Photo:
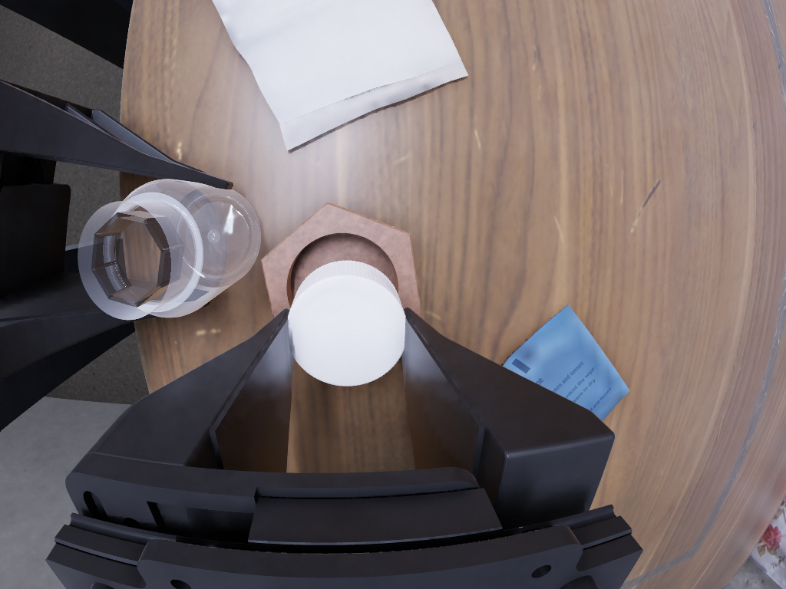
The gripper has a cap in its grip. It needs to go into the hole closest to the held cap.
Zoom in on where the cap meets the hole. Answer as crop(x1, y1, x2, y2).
crop(230, 140, 460, 370)
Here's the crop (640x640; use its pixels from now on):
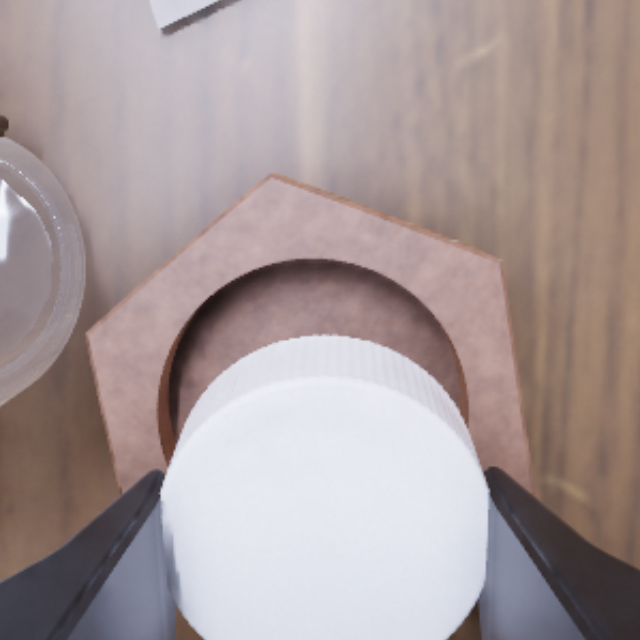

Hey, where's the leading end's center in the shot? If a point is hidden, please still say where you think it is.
(325,482)

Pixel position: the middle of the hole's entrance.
(312,415)

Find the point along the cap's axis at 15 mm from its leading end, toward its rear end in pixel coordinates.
(325,532)

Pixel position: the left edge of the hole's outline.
(157,420)

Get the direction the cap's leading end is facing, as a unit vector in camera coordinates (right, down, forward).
[-0.11, -0.32, 0.94]

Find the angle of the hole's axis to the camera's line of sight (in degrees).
12 degrees

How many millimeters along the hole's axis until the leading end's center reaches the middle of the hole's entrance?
Unclear from nearly end-on: roughly 4 to 19 mm. A look from the side would settle it.

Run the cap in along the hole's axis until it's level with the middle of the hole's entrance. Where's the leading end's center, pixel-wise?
(325,449)

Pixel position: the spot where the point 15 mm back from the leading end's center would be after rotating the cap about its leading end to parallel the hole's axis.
(325,519)

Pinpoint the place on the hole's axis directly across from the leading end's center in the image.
(310,444)

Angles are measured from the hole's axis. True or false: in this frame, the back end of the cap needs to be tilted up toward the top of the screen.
True

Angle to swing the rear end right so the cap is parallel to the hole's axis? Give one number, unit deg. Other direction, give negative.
0

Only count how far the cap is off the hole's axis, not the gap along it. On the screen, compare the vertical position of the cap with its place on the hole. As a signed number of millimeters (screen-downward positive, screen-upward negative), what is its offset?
+4.7 mm

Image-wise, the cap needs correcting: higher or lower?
Higher
